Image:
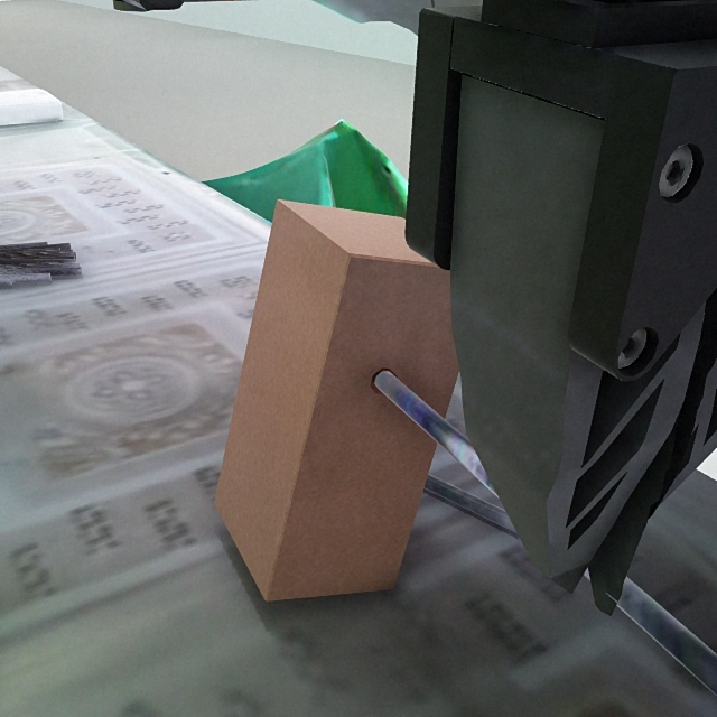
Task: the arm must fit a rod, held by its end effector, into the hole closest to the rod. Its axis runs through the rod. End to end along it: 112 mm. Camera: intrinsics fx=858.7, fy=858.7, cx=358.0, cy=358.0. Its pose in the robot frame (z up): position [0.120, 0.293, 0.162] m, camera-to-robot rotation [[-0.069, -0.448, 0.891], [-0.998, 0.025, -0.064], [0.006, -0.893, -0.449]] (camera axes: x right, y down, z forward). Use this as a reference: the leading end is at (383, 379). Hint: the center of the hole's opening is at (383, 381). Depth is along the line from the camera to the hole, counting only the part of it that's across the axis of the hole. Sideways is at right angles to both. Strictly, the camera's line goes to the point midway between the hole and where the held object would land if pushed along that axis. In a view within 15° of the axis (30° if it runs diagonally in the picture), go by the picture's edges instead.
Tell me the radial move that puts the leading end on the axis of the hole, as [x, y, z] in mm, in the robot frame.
[0.4, -1.0, -1.4]
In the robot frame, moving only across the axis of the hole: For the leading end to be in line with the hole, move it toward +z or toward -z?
-z
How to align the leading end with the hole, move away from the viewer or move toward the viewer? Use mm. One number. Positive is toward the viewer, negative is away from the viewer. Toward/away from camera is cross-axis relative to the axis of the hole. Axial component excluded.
-1.8
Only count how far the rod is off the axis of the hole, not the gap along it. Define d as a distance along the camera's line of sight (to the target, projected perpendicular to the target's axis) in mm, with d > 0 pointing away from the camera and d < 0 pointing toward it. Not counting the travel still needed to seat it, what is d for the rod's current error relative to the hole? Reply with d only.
-1.8
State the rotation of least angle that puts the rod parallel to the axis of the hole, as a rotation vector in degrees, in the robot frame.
[-1, 3, -5]
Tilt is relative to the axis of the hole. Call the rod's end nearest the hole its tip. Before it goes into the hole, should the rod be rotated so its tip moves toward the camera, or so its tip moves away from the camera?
It should be rotated so its tip moves away from the camera.
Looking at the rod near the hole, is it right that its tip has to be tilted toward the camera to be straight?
No
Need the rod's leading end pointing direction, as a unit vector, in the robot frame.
[0.90, 0.44, 0.05]
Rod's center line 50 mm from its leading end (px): (518, 499)
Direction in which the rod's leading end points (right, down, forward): [-0.50, -0.44, 0.75]
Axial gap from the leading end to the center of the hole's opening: 1.6 mm
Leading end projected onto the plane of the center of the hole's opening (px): (380, 376)
